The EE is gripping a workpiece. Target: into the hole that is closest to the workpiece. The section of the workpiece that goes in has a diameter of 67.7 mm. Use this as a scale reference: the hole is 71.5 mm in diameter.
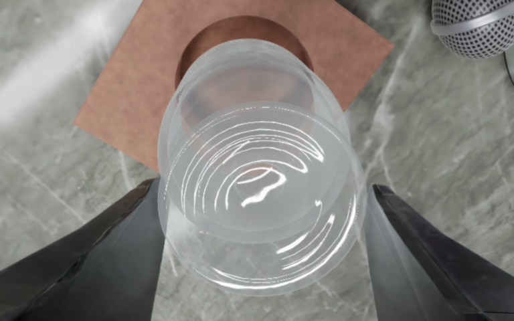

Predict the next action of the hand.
Tilt the workpiece's tail end 4° down in the image, pivoting on its leading end. Shift the workpiece 5.4 mm up in the image. Then slide it straight in.
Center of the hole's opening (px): (245, 87)
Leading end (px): (247, 111)
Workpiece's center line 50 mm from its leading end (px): (252, 140)
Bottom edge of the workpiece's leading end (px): (248, 179)
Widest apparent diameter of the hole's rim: 140 px
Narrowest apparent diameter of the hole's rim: 137 px
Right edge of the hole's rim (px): (315, 87)
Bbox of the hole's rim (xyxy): [174, 15, 314, 153]
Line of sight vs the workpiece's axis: 13°
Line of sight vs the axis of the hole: 14°
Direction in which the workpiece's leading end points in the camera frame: [-0.05, -0.30, 0.95]
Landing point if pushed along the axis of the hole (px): (246, 98)
